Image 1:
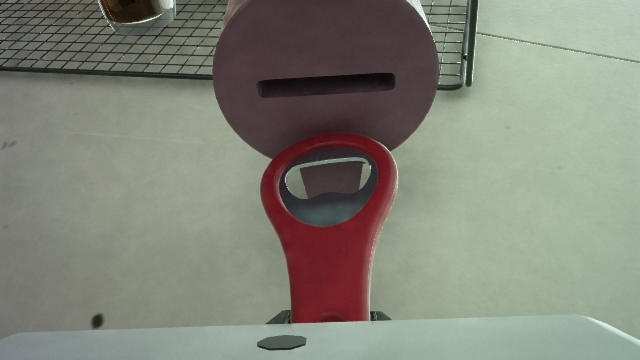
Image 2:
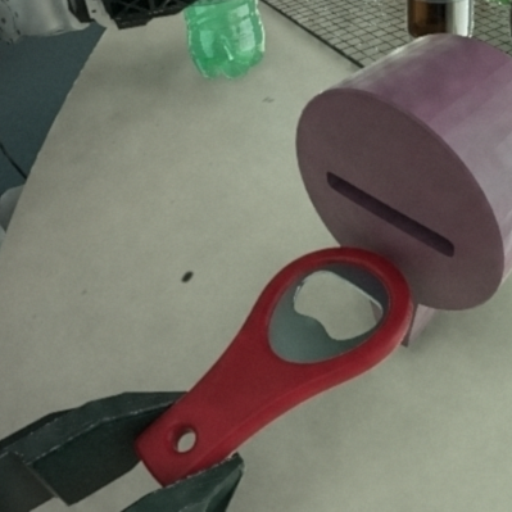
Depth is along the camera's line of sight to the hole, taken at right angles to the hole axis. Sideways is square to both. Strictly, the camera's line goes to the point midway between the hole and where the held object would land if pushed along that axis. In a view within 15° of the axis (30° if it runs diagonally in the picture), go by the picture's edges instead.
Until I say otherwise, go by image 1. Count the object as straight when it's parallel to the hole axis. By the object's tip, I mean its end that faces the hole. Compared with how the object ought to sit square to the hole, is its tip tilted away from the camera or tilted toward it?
Toward it
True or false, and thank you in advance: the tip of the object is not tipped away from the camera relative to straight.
True
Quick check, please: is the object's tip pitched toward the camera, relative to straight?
Yes
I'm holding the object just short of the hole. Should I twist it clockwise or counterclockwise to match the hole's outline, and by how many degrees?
Clockwise, 6 degrees.
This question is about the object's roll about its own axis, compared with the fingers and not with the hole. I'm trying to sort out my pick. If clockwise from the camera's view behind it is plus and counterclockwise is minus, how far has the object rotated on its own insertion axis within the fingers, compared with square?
-6°
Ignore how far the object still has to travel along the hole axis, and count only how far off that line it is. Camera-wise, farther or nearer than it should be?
Farther
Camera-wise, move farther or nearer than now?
Nearer
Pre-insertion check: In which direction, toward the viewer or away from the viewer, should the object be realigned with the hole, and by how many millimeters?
Toward the viewer, 22 mm
